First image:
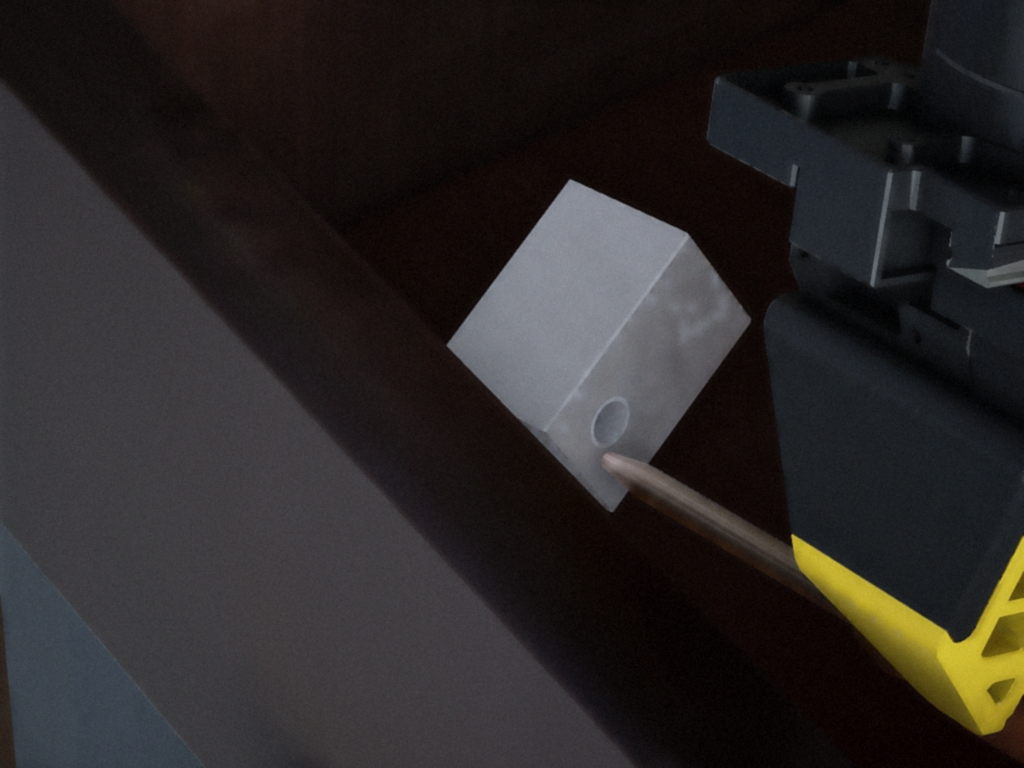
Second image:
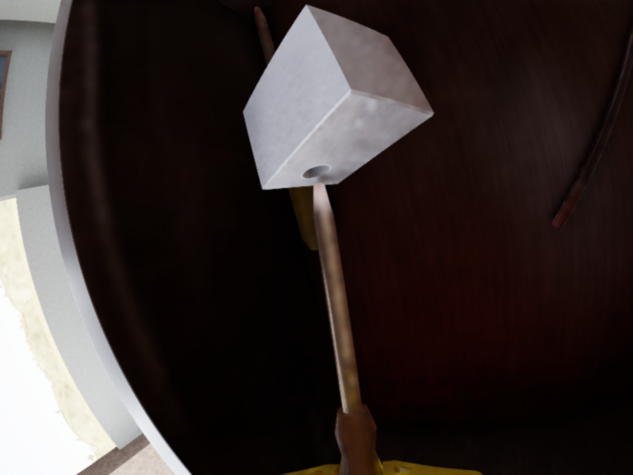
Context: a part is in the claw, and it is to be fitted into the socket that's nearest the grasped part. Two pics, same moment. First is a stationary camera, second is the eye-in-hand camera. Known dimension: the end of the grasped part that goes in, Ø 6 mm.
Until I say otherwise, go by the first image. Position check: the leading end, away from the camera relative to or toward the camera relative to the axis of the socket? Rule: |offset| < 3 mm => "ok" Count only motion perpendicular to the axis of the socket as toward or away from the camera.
ok

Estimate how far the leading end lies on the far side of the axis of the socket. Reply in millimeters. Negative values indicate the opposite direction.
+2

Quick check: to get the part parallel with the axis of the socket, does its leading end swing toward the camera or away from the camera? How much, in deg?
Toward, 8°

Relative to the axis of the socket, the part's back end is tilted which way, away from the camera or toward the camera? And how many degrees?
Toward, 8°

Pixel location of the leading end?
(608, 460)

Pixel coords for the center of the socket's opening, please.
(610, 422)

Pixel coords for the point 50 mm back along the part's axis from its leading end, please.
(791, 568)

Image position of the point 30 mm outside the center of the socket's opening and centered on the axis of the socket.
(735, 486)

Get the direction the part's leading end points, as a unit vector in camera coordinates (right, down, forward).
[-0.59, -0.34, 0.73]

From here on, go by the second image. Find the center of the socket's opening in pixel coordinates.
(316, 172)

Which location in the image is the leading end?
(318, 184)

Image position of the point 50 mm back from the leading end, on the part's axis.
(343, 348)

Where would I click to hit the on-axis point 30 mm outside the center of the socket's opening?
(348, 272)

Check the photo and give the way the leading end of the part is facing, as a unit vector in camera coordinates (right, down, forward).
[-0.15, -0.98, 0.15]

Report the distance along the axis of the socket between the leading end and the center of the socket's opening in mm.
2 mm

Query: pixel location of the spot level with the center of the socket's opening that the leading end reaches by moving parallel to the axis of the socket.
(316, 179)

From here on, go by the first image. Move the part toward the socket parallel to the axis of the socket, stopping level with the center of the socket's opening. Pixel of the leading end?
(601, 456)

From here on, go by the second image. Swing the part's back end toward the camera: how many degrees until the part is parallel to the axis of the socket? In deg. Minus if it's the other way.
-1

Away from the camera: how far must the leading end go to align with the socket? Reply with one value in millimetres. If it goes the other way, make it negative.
-6

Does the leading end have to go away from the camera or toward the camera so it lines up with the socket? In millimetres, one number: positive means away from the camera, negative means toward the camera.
-6
